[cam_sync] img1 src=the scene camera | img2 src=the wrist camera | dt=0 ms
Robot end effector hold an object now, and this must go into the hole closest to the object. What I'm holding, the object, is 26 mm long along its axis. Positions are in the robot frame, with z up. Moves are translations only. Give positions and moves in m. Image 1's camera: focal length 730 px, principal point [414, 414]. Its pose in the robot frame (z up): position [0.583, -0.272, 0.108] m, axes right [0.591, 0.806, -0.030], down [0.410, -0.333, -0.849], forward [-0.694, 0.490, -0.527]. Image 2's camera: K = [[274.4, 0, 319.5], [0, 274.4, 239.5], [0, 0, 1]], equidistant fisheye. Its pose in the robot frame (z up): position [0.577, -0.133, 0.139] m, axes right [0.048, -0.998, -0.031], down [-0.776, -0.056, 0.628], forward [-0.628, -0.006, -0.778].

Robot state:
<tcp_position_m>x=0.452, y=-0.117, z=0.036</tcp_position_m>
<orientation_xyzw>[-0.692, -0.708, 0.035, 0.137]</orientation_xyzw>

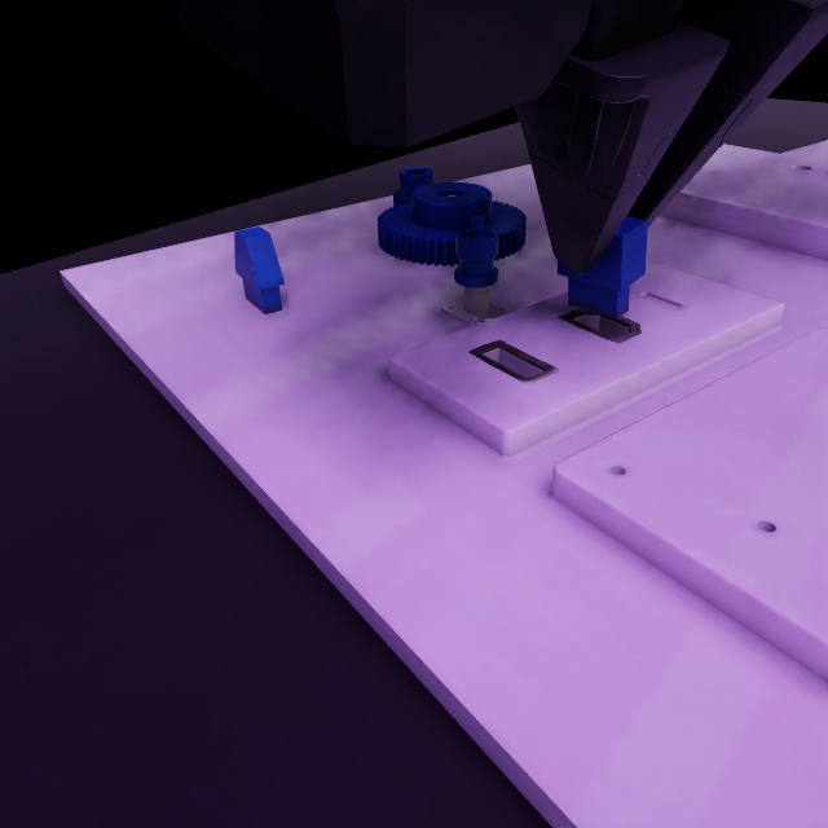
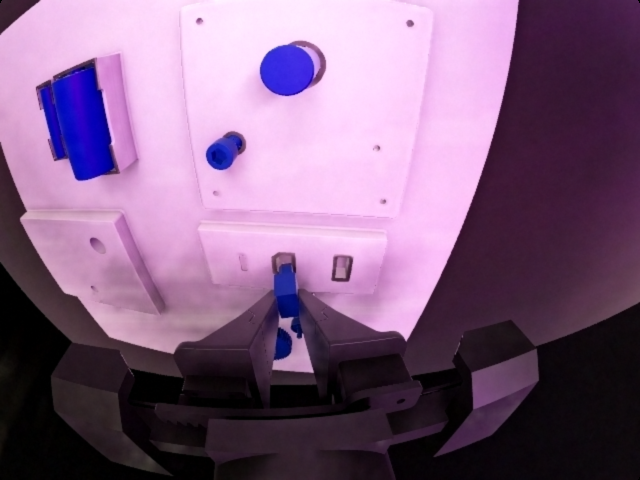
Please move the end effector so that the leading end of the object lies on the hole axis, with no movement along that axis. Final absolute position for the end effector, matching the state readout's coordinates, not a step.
x=0.452, y=-0.114, z=0.036
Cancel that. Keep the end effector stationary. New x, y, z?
x=0.452, y=-0.117, z=0.036
